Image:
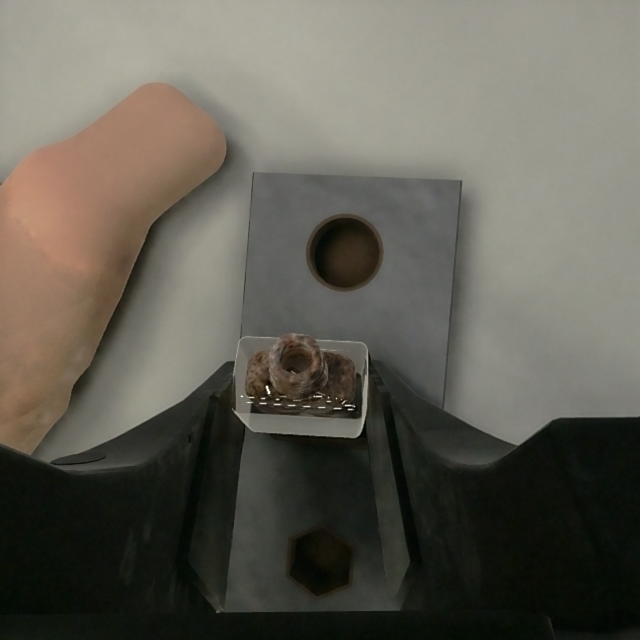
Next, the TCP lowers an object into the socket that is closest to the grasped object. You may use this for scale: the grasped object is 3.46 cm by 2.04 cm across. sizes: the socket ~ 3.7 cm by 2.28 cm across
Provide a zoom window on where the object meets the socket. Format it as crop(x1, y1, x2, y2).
crop(170, 280, 470, 580)
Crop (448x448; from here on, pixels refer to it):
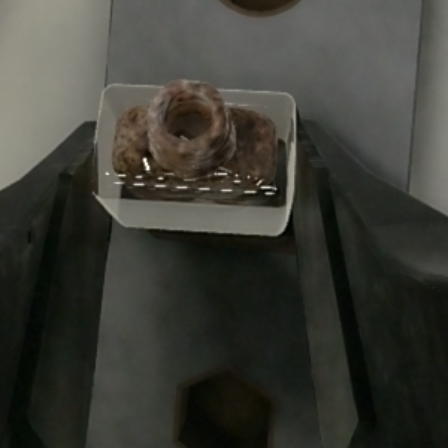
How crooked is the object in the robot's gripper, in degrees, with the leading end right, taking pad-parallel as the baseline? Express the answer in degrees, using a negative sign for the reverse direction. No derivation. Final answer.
+1
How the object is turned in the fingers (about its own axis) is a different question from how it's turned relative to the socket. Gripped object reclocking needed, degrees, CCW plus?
+5°
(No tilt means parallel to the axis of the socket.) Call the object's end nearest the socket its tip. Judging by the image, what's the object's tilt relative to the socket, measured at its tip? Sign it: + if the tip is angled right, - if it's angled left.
-6°
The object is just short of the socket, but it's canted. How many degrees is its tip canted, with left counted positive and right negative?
+6°
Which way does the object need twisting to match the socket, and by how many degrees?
Clockwise, 3°
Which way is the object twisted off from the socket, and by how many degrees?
Counterclockwise, 3°
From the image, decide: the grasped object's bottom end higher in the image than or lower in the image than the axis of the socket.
higher
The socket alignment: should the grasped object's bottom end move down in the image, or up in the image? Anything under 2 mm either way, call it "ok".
down
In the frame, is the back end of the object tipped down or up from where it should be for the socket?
up
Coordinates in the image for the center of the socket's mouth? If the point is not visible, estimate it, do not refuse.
(242, 190)
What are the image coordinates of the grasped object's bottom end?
(204, 183)
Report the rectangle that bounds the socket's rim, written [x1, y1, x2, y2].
[155, 130, 331, 252]
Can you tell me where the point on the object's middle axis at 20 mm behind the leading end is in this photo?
(198, 158)
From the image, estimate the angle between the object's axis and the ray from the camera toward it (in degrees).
13
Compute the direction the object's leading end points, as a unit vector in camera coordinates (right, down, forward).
[0.03, 0.38, 0.92]
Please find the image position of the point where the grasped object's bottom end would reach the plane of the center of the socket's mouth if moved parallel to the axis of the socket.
(210, 177)
